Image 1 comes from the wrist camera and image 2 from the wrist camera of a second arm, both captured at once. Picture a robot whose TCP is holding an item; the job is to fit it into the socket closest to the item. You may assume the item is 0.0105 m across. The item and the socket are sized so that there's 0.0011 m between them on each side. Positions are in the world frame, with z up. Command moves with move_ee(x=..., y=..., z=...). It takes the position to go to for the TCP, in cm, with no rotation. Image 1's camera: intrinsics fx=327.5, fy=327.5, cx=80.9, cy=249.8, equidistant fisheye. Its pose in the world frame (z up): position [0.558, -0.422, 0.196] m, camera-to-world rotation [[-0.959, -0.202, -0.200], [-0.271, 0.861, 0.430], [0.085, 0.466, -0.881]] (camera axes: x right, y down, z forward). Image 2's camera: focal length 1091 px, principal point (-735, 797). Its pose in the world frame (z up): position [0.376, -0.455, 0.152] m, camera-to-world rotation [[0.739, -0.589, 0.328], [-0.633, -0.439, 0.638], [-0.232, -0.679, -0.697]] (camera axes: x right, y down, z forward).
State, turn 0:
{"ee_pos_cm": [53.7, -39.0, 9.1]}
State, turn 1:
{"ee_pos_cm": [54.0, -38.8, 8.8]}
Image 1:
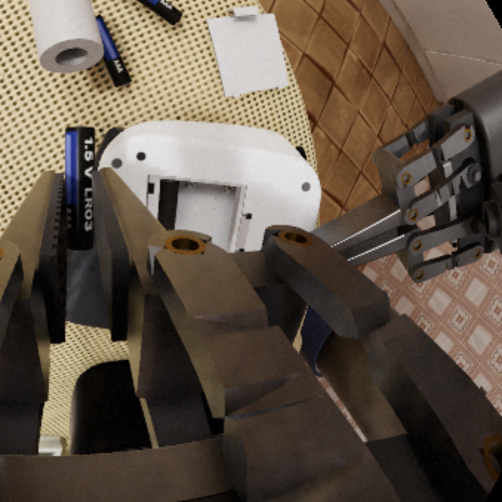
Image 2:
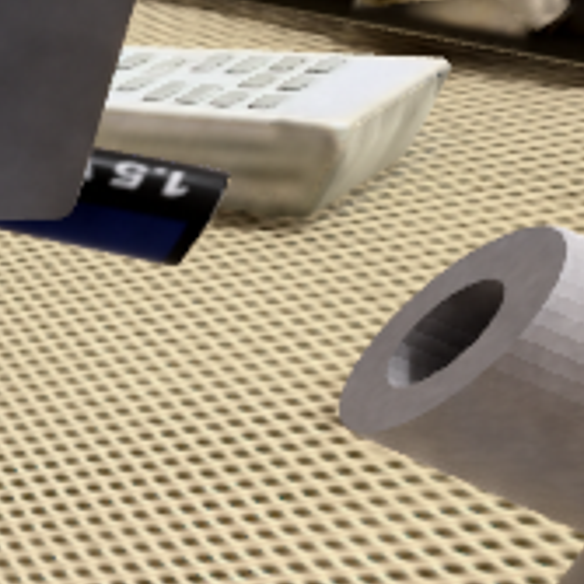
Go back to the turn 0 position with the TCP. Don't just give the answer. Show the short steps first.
Now at [54.0, -38.8, 8.8]
Move by [-0.3, -0.2, 0.3]
x: 54.0 - 0.3 = 53.7
y: -38.8 - 0.2 = -39.0
z: 8.8 + 0.3 = 9.1
Answer: move_ee(x=53.7, y=-39.0, z=9.1)

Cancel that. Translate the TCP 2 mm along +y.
move_ee(x=54.0, y=-38.6, z=8.8)
